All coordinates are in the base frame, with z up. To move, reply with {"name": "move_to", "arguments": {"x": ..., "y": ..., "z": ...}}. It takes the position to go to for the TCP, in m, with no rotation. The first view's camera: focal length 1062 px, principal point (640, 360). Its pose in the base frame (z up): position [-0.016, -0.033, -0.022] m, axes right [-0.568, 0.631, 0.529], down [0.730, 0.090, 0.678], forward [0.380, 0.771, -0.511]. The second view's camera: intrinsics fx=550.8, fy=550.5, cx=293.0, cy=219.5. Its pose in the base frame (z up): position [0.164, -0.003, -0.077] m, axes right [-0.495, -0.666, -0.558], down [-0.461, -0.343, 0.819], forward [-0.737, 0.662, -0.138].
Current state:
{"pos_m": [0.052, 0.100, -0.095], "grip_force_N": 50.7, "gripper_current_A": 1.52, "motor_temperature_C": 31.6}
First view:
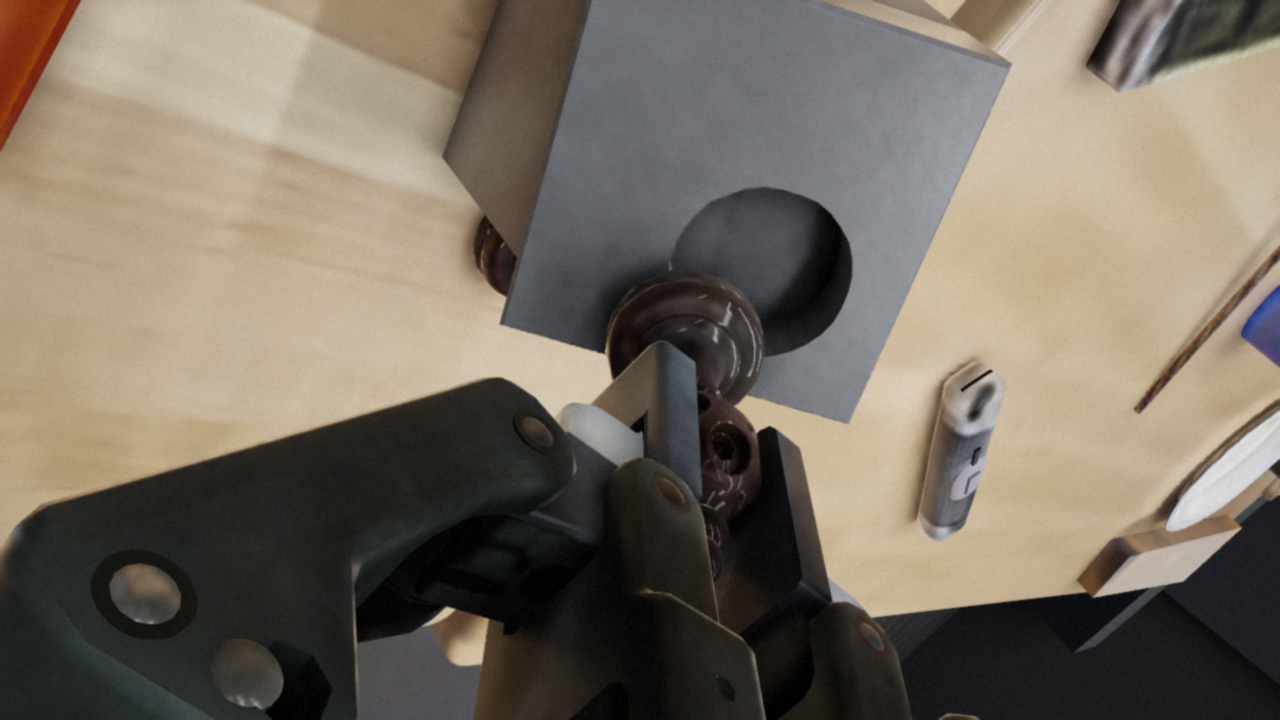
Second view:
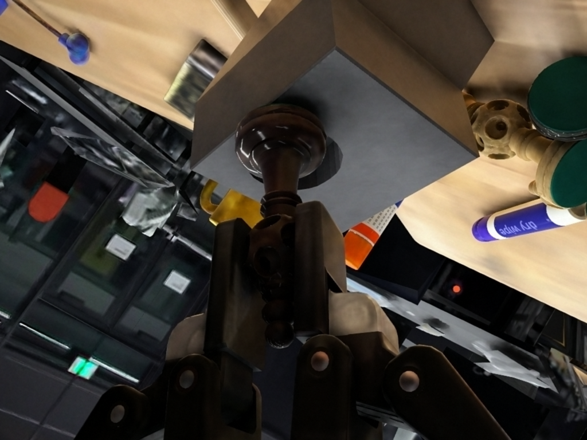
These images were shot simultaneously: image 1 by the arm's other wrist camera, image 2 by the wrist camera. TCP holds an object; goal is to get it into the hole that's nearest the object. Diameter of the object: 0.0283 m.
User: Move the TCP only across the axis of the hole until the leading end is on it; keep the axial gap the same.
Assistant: {"name": "move_to", "arguments": {"x": 0.035, "y": 0.103, "z": -0.092}}

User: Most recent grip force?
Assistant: 50.7 N
